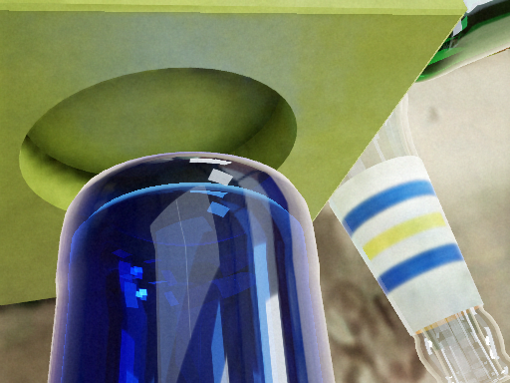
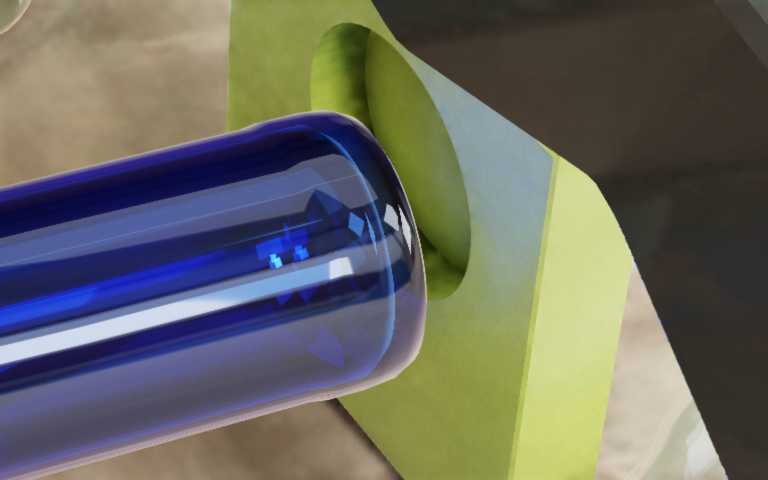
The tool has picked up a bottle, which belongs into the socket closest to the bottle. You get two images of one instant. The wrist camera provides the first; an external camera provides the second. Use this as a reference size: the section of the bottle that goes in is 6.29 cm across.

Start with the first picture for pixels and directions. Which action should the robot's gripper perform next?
Swing the bottle's tail end 8.4° right, pivoting on its leading end. Shift the bottle 3.5 mm left and 15.8 mm towards the camera. Then guide it straight in.
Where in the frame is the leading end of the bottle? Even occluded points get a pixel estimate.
[189, 205]
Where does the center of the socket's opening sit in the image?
[166, 160]
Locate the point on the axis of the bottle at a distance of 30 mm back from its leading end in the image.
[193, 317]
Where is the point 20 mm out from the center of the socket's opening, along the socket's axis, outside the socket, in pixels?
[180, 235]
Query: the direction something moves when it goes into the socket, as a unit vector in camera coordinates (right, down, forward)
[-0.23, -0.87, 0.44]
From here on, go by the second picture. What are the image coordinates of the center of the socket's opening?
[387, 162]
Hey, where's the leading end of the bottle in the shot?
[378, 237]
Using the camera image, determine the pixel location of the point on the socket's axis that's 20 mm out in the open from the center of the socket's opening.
[311, 193]
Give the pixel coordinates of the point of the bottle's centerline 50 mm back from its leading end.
[168, 293]
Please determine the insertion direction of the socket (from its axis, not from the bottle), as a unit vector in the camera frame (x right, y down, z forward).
[0.84, -0.34, 0.43]
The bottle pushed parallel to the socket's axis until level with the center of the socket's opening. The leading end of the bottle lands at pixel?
[399, 228]
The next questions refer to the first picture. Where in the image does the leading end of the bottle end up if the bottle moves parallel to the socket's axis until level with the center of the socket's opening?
[186, 187]
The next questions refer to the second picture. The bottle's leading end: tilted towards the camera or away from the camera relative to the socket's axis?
Towards
